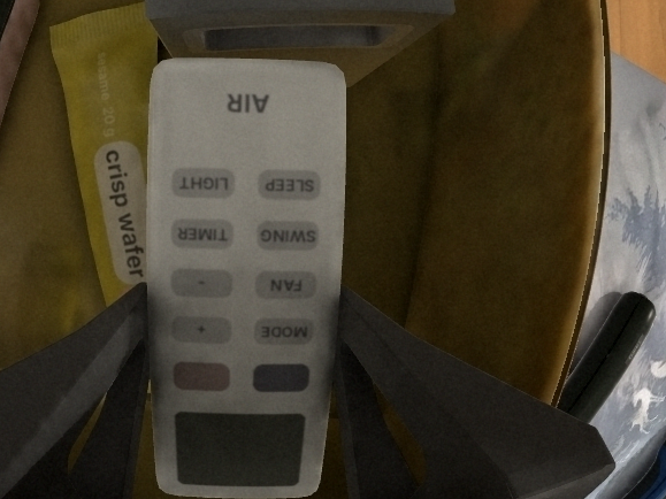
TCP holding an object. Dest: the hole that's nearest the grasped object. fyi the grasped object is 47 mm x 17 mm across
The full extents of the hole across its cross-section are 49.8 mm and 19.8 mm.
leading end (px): (248, 64)
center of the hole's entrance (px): (297, 37)
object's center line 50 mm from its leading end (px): (244, 264)
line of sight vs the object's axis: 75.7°
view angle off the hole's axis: 73.8°
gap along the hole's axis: 7.6 mm
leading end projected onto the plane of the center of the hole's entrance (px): (246, 35)
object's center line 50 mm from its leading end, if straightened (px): (259, 262)
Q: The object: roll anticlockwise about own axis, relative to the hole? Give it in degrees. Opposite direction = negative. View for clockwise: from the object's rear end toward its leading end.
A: -0.4
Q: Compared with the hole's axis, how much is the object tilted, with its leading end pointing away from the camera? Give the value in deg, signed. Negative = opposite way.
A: 1.6
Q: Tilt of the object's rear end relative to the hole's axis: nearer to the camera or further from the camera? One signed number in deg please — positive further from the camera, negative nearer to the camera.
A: -1.6
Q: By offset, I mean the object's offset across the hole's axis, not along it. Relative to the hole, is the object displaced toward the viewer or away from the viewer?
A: Toward the viewer
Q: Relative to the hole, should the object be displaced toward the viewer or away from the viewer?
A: Away from the viewer
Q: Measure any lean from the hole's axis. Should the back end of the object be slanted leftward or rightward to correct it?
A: It should be slanted rightward.
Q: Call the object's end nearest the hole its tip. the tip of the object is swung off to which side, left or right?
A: right
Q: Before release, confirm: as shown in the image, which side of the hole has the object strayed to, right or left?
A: Left
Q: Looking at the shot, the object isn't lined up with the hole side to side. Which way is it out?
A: Left
